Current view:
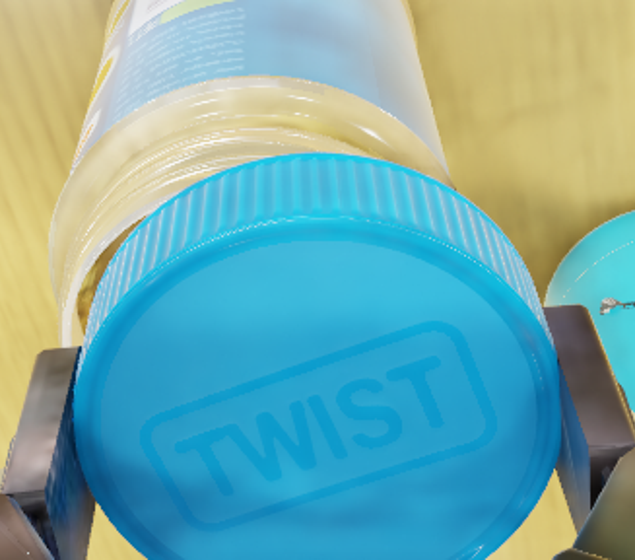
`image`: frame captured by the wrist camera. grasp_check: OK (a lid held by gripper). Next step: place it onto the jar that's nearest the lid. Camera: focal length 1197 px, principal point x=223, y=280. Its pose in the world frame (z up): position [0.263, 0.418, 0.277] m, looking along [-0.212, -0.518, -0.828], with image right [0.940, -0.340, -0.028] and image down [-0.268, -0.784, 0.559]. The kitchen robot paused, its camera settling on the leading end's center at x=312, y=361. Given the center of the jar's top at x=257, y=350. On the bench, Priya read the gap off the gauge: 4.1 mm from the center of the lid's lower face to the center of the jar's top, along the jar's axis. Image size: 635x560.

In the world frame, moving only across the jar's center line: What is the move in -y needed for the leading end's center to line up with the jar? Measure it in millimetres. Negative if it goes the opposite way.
-1.9
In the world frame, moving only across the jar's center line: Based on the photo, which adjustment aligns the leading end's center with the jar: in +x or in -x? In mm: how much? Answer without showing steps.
-x, 8.6 mm
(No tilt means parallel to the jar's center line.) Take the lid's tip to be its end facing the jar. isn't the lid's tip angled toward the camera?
no
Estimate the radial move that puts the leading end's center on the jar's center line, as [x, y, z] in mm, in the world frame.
[-8.6, 1.9, 0.0]
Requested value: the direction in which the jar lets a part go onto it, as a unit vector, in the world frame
[0.00, 0.00, -1.00]
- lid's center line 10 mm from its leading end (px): x=315, y=398
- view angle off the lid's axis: 34°
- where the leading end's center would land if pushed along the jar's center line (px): x=311, y=346
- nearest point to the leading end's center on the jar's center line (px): x=257, y=366
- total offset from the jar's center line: 8.8 mm
